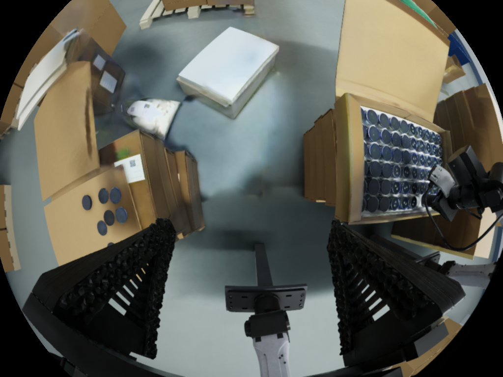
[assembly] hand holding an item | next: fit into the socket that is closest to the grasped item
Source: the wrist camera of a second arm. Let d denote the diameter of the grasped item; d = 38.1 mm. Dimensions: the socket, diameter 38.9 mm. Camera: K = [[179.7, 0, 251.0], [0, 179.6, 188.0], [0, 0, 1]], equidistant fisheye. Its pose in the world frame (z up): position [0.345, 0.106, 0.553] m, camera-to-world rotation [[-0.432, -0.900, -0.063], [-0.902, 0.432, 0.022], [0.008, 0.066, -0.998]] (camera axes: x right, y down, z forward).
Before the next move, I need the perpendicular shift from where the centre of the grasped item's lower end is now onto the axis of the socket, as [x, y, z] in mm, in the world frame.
[-4.7, 14.0, 0.0]
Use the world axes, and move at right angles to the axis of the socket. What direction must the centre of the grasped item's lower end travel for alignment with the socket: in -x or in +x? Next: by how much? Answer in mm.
Can't tell exactly from this view: somewhere between 13.0 mm -x and 3.0 mm +x. I'd look again from closer, or from another side.
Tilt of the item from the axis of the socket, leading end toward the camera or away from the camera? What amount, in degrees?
Hard to tell from this view: somewhere between 17° toward and 11° away. I'd look again from closer, or from another side.
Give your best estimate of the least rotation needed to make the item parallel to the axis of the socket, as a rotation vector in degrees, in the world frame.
[6, -1, 0]
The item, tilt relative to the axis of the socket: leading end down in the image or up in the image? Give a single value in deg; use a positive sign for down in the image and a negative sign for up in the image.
-2
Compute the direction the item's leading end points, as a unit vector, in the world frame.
[-0.02, -0.11, -0.99]
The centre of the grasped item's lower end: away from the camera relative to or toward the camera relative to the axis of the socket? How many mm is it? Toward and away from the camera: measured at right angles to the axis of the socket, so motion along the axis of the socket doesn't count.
Unclear from this view: probably between 4.0 mm away and 30.0 mm away. I'd look again from closer, or from another side.
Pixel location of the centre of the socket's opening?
(417, 201)
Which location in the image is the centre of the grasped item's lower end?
(424, 199)
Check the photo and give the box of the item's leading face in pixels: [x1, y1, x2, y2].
[420, 193, 427, 205]
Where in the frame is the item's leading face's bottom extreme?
(423, 205)
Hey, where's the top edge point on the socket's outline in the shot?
(417, 195)
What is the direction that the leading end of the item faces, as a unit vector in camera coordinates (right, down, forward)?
[0.10, -0.09, 0.99]
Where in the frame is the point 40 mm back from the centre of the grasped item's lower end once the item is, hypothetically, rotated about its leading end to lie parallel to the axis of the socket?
(433, 200)
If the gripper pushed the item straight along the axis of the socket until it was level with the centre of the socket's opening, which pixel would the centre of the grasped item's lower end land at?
(419, 198)
